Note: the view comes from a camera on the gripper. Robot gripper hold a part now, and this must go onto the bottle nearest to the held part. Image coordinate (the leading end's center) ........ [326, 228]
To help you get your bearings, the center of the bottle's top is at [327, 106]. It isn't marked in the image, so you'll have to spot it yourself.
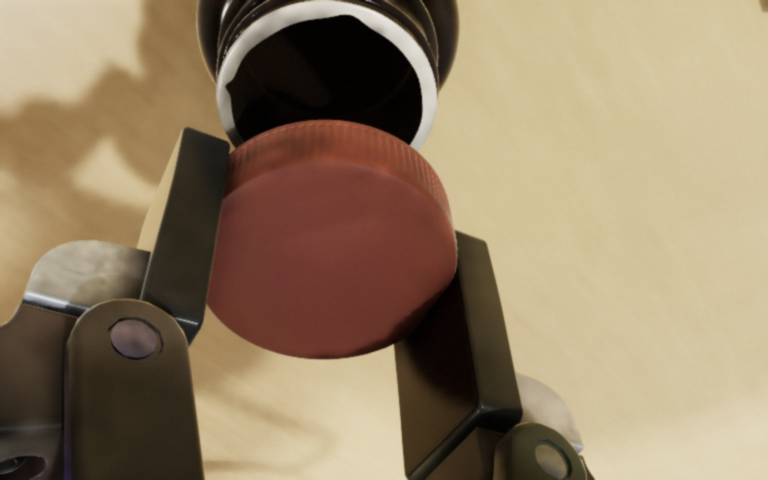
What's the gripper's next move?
Tilt the part's tail end 3° farther from the camera, pivoting on its leading end. Move the part 0.0172 m closer to the camera. Then guide it straight on.
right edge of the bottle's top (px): [437, 111]
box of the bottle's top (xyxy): [215, 1, 436, 192]
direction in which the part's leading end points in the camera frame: [-0.07, -0.63, 0.78]
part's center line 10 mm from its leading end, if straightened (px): [324, 270]
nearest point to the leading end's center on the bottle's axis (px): [326, 141]
